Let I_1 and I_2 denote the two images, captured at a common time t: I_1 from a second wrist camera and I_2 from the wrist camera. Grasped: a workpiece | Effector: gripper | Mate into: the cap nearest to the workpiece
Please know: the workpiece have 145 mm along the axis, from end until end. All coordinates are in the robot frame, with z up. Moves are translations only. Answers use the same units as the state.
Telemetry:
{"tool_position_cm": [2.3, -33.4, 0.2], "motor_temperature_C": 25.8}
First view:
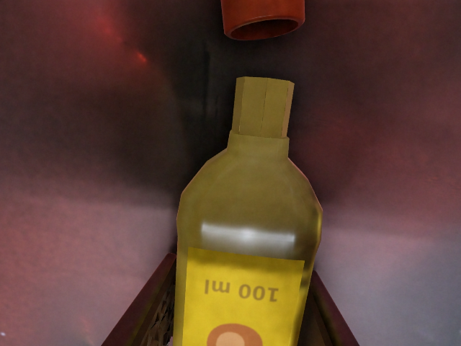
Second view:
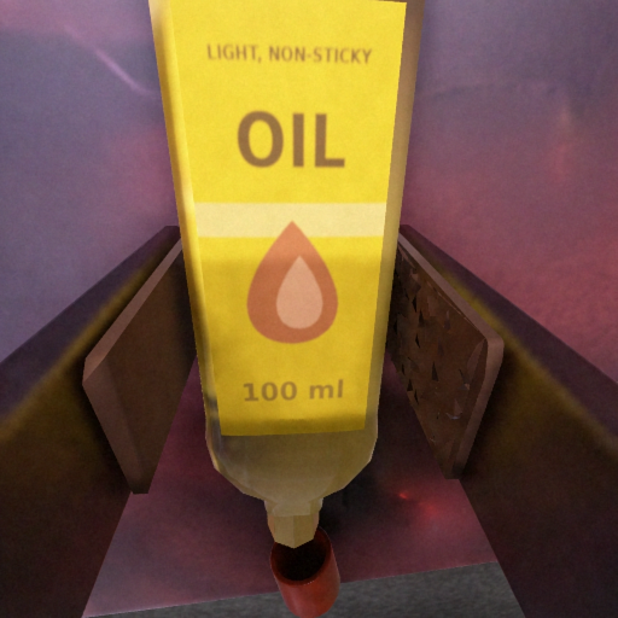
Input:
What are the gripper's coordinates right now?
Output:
[2.3, -33.4, 0.2]
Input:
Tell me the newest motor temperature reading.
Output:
25.8 C
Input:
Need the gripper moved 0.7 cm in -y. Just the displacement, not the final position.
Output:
[0.0, -0.7, 0.0]
